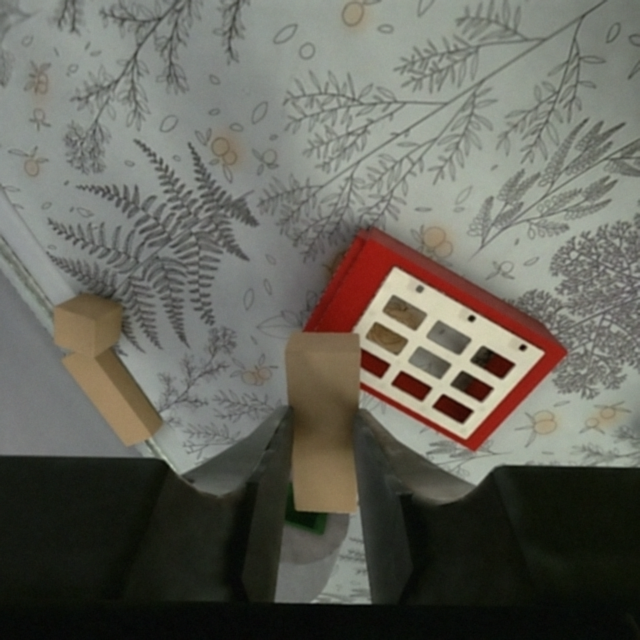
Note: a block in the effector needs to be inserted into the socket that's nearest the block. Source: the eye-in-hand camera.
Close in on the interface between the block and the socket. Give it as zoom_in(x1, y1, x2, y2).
zoom_in(120, 260, 500, 640)
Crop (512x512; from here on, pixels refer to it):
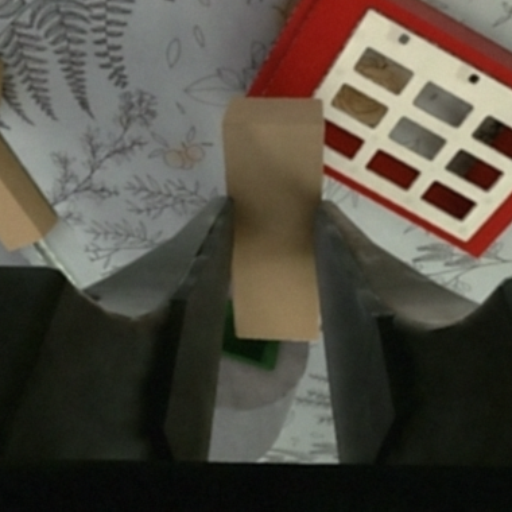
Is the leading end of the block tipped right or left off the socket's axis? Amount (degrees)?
right, 15 deg
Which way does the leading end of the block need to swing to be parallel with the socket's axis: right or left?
left
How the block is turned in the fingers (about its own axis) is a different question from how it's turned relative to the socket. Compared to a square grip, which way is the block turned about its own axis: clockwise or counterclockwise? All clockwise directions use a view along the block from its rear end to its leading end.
clockwise
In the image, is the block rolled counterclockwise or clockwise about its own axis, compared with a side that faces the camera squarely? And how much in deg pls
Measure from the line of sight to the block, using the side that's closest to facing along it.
clockwise, 4 deg
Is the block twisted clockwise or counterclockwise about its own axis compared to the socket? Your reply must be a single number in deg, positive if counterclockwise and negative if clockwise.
5
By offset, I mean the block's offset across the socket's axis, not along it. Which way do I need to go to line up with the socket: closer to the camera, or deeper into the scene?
Deeper into the scene.
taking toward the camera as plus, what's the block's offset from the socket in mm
+5.2 mm
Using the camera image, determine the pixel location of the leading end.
(278, 321)
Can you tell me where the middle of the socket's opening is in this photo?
(228, 326)
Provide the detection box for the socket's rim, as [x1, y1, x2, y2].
[177, 292, 275, 364]
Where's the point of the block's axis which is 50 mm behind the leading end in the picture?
(275, 189)
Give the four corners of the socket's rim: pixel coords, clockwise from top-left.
(194, 292), (275, 317), (266, 364), (177, 336)
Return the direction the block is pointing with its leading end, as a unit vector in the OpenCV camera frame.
[0.02, 0.91, 0.42]
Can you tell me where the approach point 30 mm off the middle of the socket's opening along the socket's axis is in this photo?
(248, 260)
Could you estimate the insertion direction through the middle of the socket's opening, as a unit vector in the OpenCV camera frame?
[-0.24, 0.88, 0.41]
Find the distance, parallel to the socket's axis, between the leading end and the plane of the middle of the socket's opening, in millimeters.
15.6 mm
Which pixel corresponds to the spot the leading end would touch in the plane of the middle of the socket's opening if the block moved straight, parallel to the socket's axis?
(266, 354)
